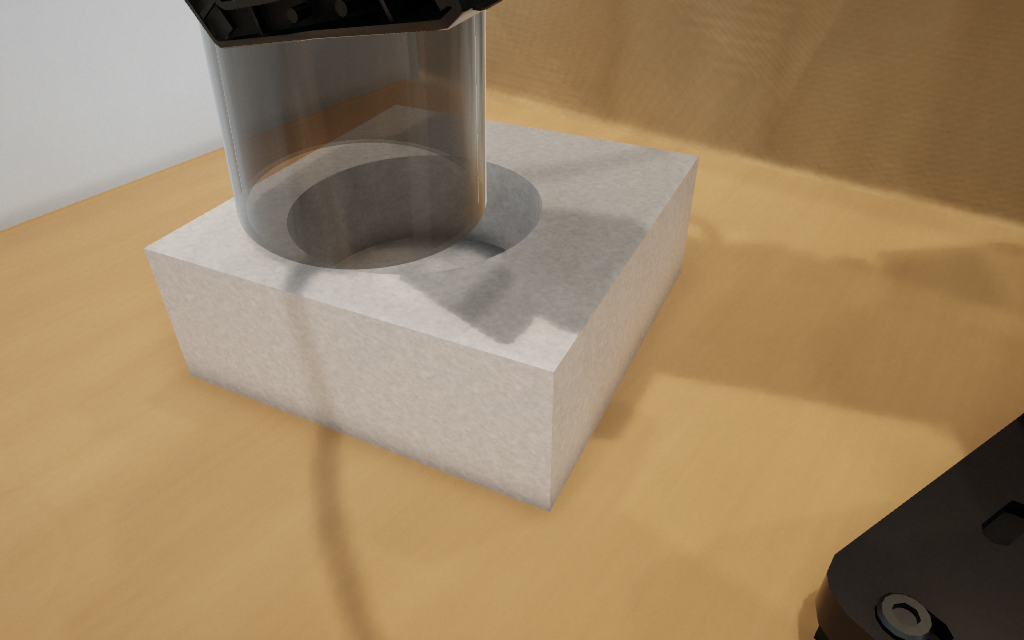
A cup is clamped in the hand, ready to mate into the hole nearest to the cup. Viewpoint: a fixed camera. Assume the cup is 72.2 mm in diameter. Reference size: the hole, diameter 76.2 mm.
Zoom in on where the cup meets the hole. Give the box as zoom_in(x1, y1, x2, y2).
zoom_in(90, 0, 650, 560)
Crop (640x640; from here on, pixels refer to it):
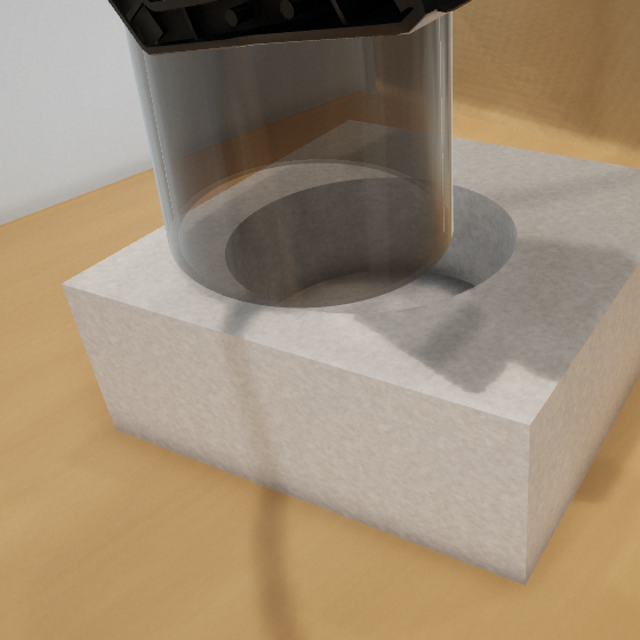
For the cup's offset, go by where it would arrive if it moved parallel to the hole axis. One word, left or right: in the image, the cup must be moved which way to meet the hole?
right
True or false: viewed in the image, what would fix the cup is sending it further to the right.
True
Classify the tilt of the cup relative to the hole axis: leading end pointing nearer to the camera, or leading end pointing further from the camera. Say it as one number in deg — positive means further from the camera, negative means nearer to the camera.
+5
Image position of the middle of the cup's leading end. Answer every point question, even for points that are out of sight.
(314, 224)
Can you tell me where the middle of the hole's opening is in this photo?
(373, 235)
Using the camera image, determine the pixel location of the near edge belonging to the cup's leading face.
(320, 307)
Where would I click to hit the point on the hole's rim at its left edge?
(224, 250)
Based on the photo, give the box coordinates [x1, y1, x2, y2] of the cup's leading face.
[168, 159, 453, 308]
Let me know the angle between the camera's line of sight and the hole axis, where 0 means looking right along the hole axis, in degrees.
63
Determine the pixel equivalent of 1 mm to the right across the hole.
3.8
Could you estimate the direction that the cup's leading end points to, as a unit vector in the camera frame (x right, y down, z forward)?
[-0.05, 0.75, 0.66]
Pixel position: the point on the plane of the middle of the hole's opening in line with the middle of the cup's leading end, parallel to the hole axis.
(316, 239)
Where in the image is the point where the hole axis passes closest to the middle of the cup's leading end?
(371, 221)
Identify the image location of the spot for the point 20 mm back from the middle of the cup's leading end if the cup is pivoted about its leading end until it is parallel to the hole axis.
(303, 150)
